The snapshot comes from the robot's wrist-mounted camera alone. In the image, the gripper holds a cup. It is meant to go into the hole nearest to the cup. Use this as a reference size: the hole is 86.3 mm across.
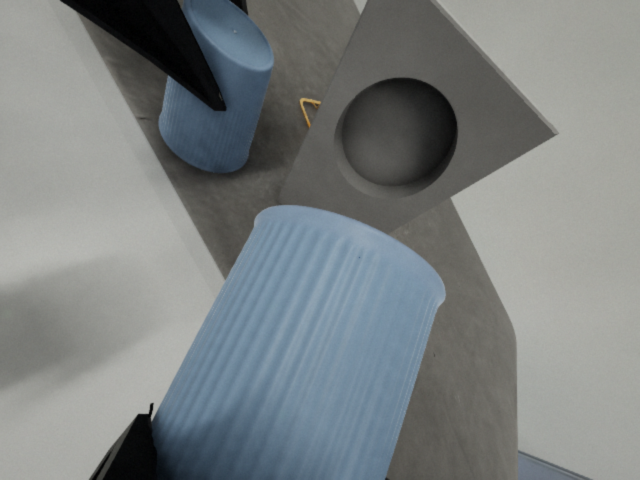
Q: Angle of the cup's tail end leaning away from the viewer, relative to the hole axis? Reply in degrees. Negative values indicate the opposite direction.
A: +11

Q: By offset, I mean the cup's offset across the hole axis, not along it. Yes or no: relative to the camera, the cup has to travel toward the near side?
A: Yes
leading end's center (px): (338, 267)
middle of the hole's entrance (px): (387, 151)
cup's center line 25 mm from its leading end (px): (315, 320)
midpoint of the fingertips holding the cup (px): (245, 429)
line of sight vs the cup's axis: 71°
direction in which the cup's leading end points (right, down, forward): [0.41, -0.81, 0.41]
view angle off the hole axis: 25°
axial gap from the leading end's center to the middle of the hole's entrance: 105.6 mm
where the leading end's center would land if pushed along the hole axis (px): (384, 159)
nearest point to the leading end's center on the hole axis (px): (340, 260)
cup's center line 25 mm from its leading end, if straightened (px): (316, 318)
